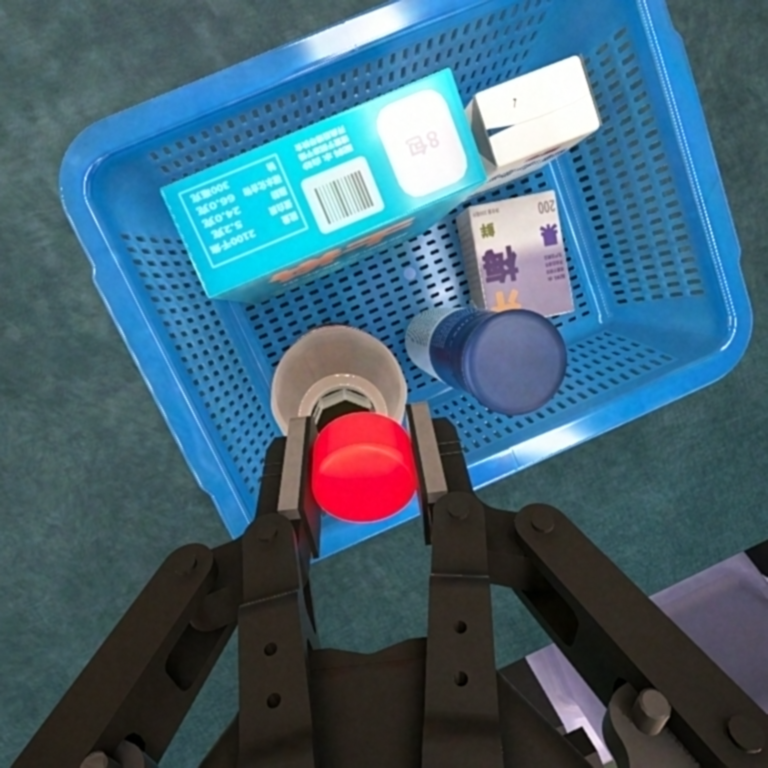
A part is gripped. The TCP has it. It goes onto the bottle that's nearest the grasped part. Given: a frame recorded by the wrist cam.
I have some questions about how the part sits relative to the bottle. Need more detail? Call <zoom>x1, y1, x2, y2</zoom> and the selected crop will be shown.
<zoom>280, 360, 460, 540</zoom>
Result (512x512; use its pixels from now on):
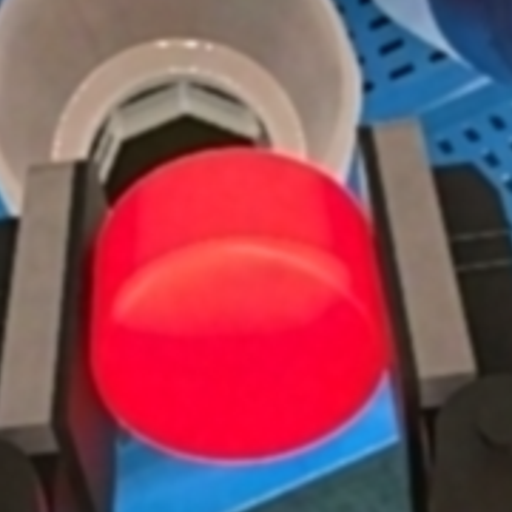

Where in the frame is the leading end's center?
(235, 253)

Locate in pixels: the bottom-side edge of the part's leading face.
(233, 354)

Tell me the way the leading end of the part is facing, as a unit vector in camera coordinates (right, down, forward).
[-0.08, -0.55, 0.83]

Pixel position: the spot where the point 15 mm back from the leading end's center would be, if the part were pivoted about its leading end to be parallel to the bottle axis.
(246, 295)

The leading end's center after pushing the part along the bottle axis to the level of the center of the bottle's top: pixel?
(226, 220)

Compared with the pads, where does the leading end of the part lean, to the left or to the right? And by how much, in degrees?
Left, 1.3°

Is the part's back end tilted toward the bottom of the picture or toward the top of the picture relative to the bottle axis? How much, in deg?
Down, 25.1°

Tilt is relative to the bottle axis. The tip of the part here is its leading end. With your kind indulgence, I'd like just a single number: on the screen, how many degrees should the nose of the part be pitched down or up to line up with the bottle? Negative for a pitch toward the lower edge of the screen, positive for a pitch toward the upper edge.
-25.1°

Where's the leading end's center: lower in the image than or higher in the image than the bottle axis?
Lower
